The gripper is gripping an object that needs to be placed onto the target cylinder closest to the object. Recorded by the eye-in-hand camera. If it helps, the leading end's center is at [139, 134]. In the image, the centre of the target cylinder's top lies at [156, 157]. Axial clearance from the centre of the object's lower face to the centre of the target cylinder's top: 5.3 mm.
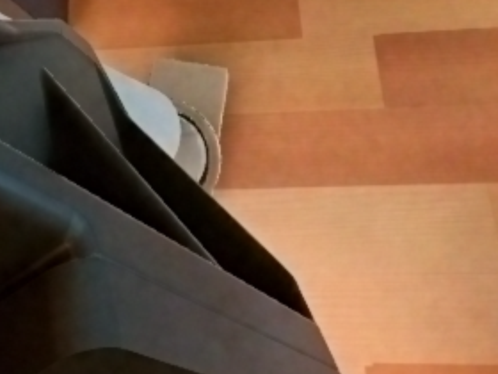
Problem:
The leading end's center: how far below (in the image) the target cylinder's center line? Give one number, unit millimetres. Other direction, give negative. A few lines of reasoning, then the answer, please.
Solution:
Leading end at [139, 134], target cylinder at [156, 157]
Gap along the axis ≈ 5.3 mm
Pushed straight on, it lands at [141, 134]
Its miss has a component of 22.8 px toward the top of the picture
Scale that way ≈ 3.31 px/mm
Offset = 22.8 / 3.31 = 6.9 mm
So: -6.9

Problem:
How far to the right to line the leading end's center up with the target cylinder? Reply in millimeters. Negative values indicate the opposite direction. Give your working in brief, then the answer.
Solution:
Leading end at [139, 134], target cylinder at [156, 157]
Gap along the axis ≈ 5.3 mm
Pushed straight on, it lands at [141, 134]
Its miss has a component of 14.7 px to the left
Scale that way ≈ 3.1 px/mm
Offset = 14.7 / 3.1 = 4.7 mm
So: 4.7
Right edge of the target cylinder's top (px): [202, 157]
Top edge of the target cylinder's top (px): [156, 109]
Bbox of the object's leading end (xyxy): [99, 87, 180, 183]
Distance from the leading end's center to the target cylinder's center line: 8.4 mm
